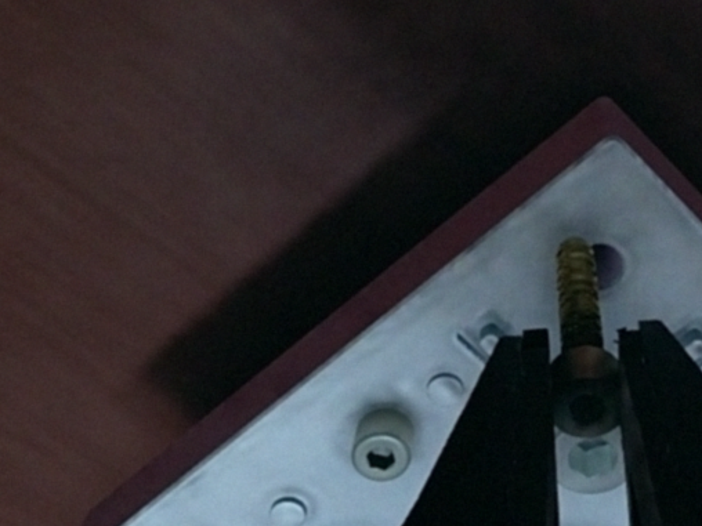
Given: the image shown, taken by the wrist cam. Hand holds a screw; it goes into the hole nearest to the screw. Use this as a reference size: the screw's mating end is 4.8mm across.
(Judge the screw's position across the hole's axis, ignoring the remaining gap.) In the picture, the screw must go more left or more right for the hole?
More right
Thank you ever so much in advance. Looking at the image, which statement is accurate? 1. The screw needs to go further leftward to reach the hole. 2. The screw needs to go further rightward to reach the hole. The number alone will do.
2
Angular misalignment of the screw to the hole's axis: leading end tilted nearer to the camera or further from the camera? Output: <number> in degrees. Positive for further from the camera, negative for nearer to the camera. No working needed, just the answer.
-4
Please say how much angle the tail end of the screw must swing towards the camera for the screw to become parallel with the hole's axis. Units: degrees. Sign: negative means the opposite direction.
4
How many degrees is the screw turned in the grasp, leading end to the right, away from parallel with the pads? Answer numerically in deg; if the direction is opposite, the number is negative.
-1
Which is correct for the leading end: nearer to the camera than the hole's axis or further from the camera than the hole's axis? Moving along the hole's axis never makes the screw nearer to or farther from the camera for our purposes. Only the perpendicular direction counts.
nearer
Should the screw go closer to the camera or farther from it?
Farther
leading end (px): (573, 247)
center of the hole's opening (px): (598, 266)
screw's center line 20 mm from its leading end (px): (584, 373)
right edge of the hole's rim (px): (623, 263)
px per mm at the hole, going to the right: 7.5
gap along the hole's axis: 2 mm
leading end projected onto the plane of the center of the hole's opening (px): (572, 238)
